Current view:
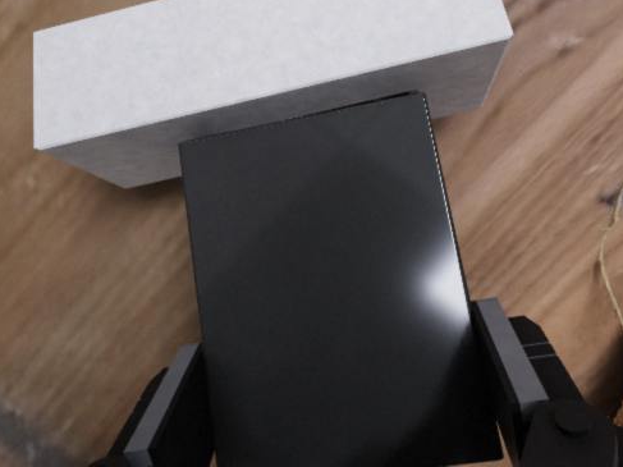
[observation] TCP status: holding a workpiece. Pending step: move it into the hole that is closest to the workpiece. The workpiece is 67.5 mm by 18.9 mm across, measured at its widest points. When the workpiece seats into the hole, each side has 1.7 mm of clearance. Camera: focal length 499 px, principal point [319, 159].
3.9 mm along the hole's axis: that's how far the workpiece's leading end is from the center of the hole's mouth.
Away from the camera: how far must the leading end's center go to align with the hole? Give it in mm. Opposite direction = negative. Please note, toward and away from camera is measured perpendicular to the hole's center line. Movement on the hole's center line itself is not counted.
15.9

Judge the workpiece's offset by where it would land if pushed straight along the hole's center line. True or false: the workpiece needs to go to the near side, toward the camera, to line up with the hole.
False

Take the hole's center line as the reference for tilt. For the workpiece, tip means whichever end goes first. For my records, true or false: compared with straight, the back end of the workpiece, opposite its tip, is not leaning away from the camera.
False

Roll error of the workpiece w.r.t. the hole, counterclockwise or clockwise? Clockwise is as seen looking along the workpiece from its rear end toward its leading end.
Counterclockwise

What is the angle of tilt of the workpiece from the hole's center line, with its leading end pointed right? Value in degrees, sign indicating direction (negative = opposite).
1

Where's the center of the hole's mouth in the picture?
[305, 129]

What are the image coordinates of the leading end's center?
[303, 122]

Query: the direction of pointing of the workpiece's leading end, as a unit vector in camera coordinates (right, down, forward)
[-0.17, -0.97, 0.18]

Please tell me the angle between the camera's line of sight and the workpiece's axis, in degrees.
75°

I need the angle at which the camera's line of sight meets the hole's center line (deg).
68°

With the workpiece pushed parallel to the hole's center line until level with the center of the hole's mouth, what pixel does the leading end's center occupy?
[300, 109]

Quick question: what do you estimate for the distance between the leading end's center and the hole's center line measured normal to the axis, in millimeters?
15.9 mm
